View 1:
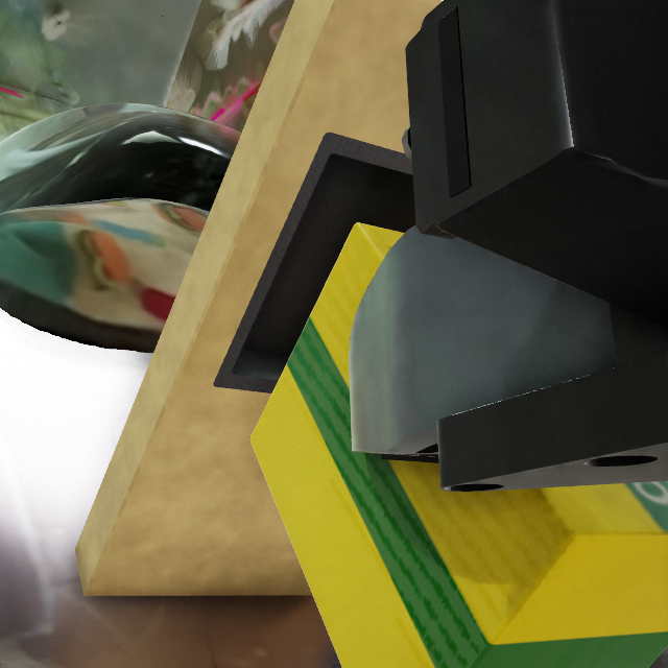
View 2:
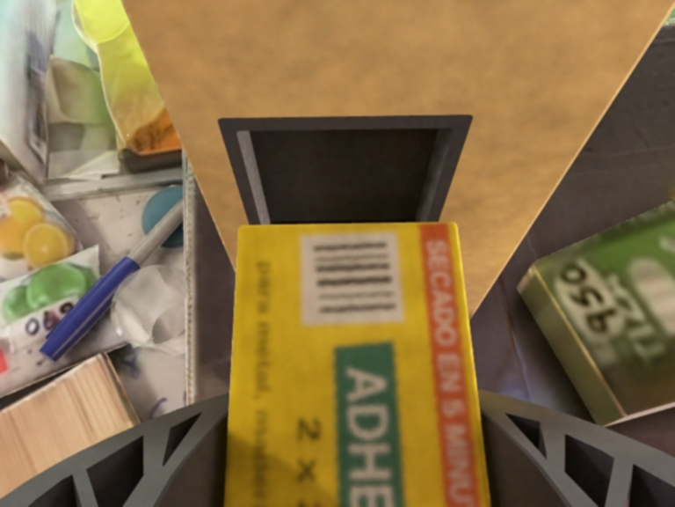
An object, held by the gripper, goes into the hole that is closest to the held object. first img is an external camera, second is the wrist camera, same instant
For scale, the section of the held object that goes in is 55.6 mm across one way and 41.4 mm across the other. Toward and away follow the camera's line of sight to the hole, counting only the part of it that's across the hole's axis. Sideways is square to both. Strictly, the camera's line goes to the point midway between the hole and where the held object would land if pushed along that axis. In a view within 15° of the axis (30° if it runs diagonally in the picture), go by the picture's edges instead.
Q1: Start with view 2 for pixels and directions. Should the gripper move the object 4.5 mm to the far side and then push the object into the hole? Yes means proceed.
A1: No. That move goes the wrong way. Move the object 4.5 mm to the near side. Then slide it straight in.
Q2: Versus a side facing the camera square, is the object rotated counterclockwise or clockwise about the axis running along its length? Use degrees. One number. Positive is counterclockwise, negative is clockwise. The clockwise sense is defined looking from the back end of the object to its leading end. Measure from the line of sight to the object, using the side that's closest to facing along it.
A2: -1
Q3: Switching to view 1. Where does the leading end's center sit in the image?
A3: [381, 348]
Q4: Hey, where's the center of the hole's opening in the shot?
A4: [361, 286]
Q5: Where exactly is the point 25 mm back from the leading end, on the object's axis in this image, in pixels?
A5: [432, 428]
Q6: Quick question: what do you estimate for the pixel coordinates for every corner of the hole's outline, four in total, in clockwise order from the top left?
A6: [330, 152], [495, 197], [385, 394], [230, 374]
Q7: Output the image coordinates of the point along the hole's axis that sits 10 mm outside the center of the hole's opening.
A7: [378, 312]
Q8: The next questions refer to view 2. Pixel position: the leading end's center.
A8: [346, 274]
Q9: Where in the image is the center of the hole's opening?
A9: [344, 202]
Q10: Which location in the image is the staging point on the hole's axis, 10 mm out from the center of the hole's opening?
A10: [344, 240]
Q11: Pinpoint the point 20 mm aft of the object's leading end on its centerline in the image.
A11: [350, 359]
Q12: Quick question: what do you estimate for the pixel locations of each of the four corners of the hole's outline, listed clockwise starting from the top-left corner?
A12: [235, 130], [454, 128], [417, 252], [268, 254]
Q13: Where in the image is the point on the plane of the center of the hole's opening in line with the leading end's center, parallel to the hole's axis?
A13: [344, 212]
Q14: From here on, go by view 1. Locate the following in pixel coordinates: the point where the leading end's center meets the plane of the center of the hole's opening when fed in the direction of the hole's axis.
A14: [353, 303]
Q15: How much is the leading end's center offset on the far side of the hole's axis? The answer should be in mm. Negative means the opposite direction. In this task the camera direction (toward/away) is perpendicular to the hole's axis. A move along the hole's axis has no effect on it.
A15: +3.0
